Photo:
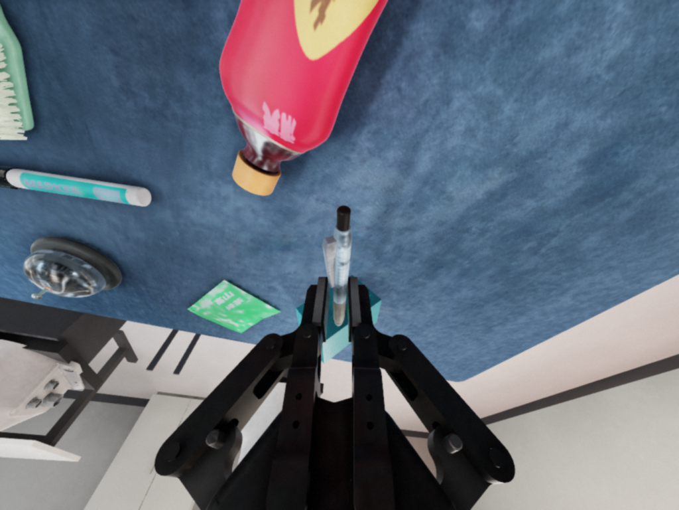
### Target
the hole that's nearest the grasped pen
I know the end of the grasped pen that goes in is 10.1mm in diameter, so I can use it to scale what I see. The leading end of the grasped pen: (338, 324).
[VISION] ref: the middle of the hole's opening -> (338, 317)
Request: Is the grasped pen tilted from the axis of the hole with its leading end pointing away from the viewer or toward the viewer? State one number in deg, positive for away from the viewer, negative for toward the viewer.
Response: +12
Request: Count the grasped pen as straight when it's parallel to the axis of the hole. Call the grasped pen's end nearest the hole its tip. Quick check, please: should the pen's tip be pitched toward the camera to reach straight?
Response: Yes
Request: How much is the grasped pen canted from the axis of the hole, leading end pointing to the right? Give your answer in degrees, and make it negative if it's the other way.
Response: -1
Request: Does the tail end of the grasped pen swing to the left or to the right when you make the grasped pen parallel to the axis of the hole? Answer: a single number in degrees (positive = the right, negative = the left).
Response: -1
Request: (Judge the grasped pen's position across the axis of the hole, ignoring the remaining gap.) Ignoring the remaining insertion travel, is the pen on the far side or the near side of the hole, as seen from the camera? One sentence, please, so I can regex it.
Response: It is on the near side.
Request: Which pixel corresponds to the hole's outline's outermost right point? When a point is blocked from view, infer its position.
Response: (345, 318)
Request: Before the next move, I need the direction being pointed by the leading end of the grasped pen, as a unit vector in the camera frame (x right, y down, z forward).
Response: [-0.02, 0.62, 0.79]
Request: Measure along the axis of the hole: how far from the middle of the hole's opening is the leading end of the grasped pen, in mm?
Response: 3.1 mm
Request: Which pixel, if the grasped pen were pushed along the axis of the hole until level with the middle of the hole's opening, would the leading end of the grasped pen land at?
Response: (338, 325)
